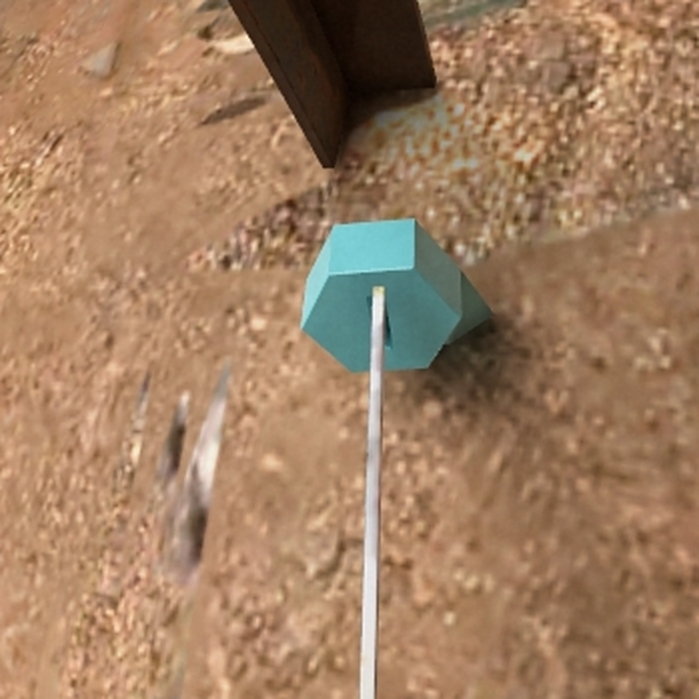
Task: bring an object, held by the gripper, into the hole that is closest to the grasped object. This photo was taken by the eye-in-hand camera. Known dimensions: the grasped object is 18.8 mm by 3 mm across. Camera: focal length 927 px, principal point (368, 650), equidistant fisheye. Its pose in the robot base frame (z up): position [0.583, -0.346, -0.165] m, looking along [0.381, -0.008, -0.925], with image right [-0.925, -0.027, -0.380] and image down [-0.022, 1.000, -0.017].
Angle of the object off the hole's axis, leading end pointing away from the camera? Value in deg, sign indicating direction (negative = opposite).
2

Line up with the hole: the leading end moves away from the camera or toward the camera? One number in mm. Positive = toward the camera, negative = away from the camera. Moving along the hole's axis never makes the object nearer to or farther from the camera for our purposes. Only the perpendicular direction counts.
-11.4

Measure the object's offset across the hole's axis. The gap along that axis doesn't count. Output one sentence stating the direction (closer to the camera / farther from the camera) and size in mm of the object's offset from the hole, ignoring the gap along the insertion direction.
The object is 11.4 mm closer to the camera.

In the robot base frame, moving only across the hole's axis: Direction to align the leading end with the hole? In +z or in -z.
-z

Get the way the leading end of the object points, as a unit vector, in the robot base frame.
[0.17, -0.89, -0.43]

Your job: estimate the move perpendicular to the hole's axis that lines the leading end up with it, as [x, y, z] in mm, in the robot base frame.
[3.6, 5.0, -9.6]

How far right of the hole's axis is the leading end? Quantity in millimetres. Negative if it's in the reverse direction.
-0.5

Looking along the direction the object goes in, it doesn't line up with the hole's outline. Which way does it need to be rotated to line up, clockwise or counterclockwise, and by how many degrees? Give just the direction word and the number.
counterclockwise 7

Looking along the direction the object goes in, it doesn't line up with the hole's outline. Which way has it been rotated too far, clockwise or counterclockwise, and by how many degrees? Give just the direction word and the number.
clockwise 7

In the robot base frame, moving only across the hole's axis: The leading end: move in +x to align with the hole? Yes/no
yes
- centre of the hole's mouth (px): (380, 323)
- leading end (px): (379, 314)
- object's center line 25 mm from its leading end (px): (377, 382)
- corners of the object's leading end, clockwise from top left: (372, 286), (385, 286), (384, 340), (373, 340)
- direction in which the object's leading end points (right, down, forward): [0.03, -0.88, 0.47]
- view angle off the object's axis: 41 degrees
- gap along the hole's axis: 8.5 mm
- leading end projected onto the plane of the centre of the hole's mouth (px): (380, 292)
